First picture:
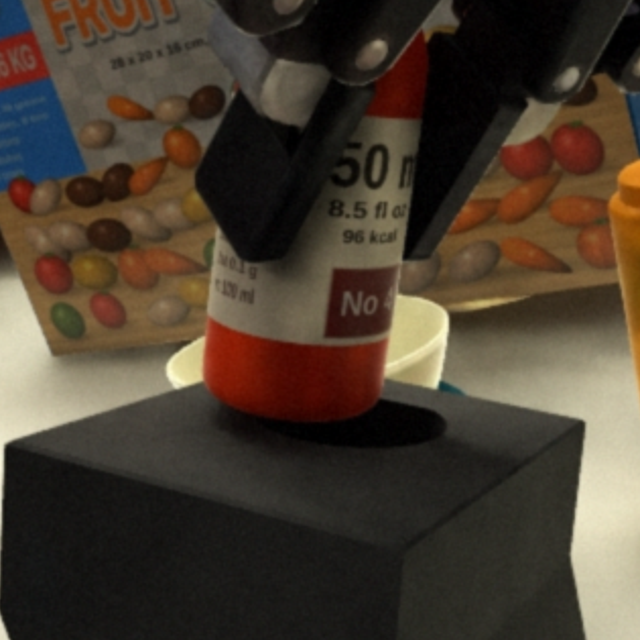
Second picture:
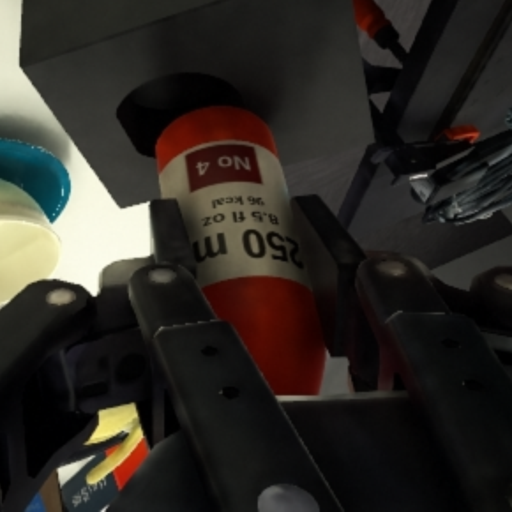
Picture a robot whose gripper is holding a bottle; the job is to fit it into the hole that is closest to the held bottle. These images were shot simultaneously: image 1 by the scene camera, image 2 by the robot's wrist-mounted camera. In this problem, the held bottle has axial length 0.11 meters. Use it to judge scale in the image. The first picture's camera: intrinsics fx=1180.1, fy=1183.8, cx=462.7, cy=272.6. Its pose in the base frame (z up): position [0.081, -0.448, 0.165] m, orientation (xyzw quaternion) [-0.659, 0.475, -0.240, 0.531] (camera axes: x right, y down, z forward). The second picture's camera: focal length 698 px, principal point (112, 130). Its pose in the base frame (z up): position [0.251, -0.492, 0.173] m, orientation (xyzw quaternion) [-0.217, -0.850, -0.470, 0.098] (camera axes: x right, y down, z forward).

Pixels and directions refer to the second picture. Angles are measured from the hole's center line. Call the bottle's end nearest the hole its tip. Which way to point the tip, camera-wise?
Toward the camera.
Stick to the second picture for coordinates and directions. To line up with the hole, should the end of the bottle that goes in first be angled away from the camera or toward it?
toward
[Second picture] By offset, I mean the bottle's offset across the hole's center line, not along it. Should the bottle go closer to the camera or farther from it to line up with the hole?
Closer
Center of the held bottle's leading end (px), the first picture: (290, 397)
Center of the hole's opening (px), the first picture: (351, 417)
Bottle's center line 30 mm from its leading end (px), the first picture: (310, 236)
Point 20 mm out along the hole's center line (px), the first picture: (360, 310)
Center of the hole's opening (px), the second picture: (179, 119)
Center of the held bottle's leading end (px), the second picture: (211, 141)
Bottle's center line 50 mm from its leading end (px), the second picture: (242, 301)
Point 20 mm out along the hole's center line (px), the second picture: (188, 178)
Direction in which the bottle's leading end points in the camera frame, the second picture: [-0.05, -0.72, 0.69]
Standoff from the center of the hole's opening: 3.1 mm
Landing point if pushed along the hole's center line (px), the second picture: (210, 133)
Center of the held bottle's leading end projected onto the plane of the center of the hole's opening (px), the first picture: (289, 414)
